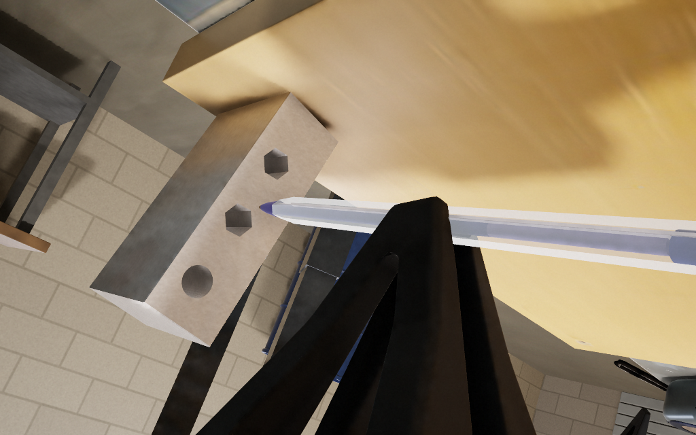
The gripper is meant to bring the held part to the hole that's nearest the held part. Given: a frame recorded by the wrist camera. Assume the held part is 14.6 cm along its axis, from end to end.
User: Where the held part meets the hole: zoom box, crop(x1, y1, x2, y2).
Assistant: crop(190, 130, 330, 270)
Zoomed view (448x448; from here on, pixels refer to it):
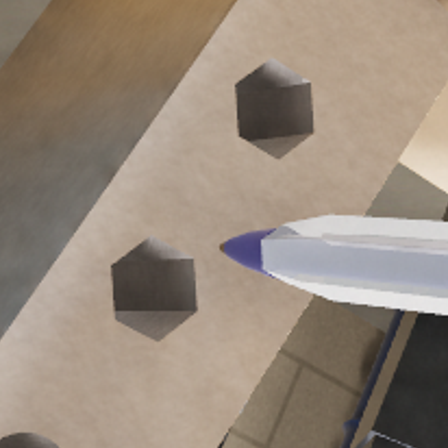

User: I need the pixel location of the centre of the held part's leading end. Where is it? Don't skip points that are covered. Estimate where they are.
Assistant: (222, 247)

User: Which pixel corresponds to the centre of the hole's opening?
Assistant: (154, 288)

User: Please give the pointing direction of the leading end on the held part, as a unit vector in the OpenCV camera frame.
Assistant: [-0.59, -0.06, 0.81]

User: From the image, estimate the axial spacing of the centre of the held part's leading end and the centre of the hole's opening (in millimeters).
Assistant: 10.6 mm

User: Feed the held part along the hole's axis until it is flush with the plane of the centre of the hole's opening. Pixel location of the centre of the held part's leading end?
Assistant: (172, 249)

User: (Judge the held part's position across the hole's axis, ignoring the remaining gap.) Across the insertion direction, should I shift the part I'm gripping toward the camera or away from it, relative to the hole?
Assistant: I should shift it toward the camera.

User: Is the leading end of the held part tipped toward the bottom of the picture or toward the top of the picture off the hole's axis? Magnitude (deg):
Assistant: Up, 4°

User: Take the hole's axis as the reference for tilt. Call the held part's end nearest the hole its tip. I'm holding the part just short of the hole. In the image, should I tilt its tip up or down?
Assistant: Down

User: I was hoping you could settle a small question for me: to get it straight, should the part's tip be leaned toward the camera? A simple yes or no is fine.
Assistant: Yes

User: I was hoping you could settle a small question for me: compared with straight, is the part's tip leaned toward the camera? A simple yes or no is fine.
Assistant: No

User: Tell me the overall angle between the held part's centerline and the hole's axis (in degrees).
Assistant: 5°

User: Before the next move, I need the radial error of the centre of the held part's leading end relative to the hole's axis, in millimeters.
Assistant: 4.8 mm
